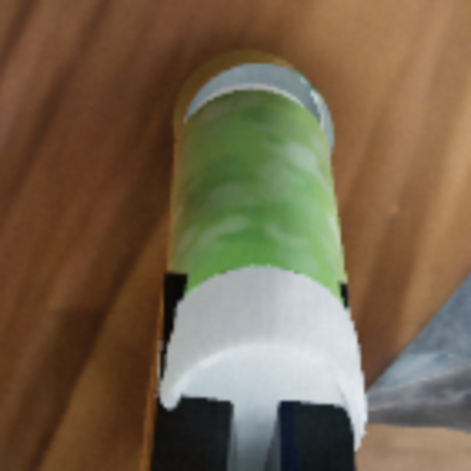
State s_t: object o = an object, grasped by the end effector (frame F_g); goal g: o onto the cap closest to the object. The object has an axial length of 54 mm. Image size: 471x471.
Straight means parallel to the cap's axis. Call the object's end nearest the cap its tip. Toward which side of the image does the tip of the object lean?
Right

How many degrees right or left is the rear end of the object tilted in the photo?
6° left.

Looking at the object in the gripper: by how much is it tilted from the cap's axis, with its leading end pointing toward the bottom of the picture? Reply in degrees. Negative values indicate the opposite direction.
-17

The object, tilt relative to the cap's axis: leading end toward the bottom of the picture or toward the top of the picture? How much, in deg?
up, 17°

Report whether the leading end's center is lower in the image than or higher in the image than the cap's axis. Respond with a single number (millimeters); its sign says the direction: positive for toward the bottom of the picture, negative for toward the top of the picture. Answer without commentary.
0.5

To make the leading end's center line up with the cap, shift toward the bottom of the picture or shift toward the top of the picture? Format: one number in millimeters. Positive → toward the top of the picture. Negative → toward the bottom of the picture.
0.5

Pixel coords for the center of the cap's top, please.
(252, 130)

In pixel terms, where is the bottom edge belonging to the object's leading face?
(251, 200)

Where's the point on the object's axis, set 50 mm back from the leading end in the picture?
(255, 400)

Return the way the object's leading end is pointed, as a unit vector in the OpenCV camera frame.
[-0.06, -0.42, 0.90]

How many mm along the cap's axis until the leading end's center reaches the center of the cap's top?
Hard to tell from nearly end-on: roughly 0 to 10 mm. A side view would settle it.

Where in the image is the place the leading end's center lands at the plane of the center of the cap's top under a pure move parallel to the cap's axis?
(247, 135)

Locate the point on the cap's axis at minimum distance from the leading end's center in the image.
(255, 136)
